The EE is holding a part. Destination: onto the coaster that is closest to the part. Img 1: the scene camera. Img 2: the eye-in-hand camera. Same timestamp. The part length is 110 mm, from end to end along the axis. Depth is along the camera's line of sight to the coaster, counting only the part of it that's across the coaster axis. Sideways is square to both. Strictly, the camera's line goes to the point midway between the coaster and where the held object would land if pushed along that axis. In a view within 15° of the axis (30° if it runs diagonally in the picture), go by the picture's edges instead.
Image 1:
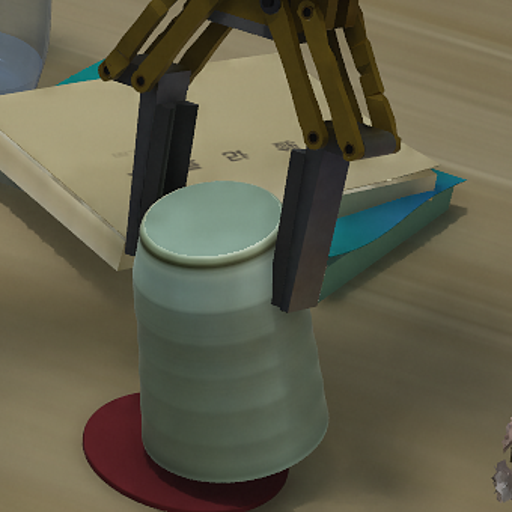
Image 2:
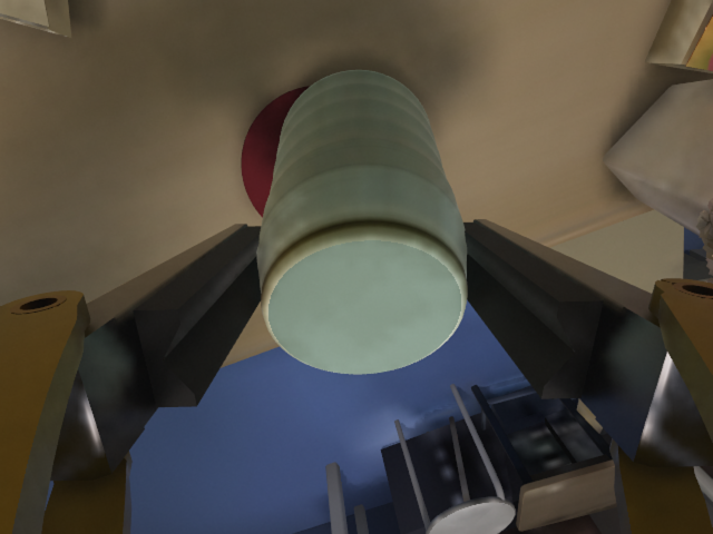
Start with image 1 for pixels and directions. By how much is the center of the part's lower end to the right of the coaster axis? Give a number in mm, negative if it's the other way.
19.7
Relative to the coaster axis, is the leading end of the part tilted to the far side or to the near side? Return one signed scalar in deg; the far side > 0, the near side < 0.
4
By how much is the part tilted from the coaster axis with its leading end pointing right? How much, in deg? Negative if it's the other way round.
12
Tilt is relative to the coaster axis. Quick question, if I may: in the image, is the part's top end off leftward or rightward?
It is off 12° leftward.
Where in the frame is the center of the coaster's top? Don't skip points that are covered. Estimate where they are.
(186, 448)
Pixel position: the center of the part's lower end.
(235, 427)
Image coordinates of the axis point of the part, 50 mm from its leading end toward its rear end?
(226, 334)
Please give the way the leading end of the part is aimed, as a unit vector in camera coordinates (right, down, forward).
[0.09, 0.84, 0.54]
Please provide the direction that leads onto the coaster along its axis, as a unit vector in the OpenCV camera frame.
[-0.12, 0.86, 0.50]
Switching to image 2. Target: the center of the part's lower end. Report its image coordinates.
(356, 157)
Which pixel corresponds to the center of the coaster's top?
(325, 174)
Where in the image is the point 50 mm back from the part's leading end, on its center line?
(360, 208)
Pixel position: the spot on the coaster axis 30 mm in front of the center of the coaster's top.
(331, 191)
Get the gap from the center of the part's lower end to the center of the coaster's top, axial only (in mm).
14.2 mm
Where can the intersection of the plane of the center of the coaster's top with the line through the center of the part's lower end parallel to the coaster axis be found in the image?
(352, 151)
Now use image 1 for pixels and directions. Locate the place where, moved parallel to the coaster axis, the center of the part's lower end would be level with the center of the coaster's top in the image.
(230, 454)
